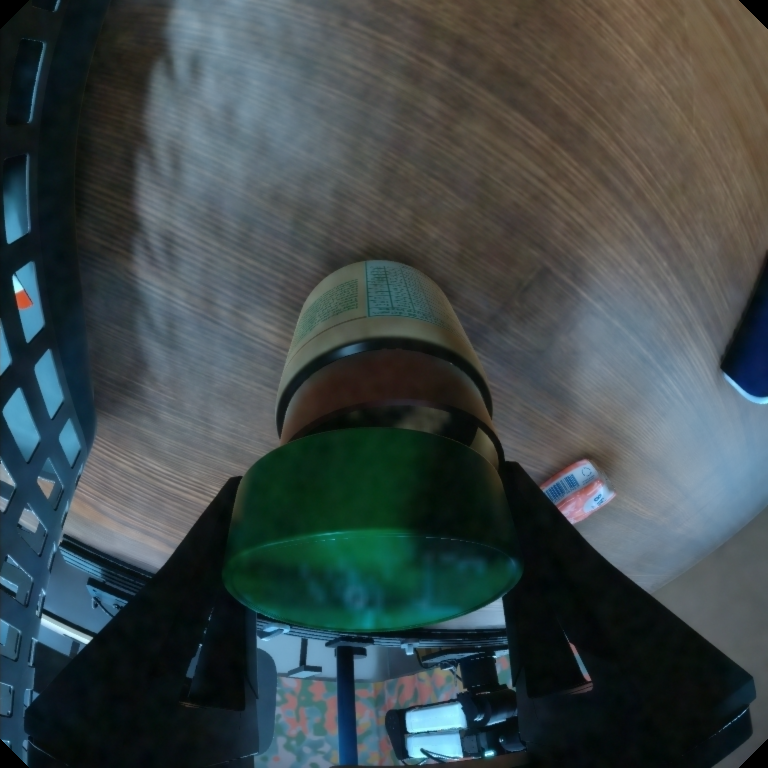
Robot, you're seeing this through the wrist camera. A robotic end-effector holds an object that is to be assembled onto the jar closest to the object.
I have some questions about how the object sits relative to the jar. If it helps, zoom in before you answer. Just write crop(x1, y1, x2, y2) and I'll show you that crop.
crop(190, 250, 620, 680)
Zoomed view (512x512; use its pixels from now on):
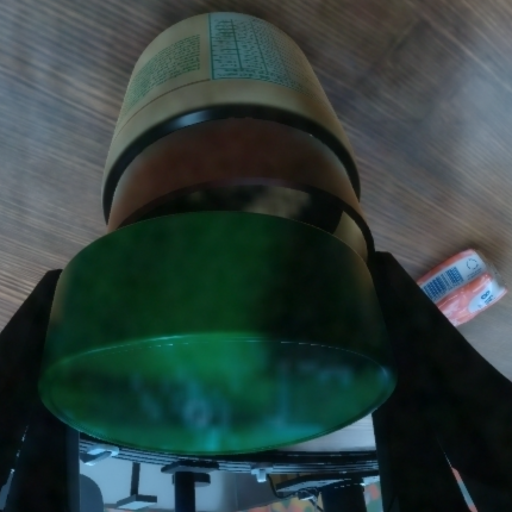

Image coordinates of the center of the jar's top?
[239, 284]

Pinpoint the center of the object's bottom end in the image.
[215, 322]

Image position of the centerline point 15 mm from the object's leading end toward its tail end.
[218, 388]

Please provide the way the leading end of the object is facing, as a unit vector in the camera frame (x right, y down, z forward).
[-0.06, -0.61, 0.79]

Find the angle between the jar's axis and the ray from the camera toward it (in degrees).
54.0

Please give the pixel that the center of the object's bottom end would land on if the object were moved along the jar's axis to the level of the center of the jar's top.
[213, 293]

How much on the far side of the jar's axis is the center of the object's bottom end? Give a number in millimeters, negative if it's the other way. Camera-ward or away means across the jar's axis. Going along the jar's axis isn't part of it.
3

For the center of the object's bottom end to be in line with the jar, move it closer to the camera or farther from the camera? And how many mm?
3 mm closer

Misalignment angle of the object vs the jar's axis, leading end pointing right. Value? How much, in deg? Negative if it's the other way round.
0.5

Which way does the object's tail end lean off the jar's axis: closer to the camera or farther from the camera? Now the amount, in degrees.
0.5 degrees farther

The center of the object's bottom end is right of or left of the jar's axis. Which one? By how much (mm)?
6 mm left

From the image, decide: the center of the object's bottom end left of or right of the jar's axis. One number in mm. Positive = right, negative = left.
-6
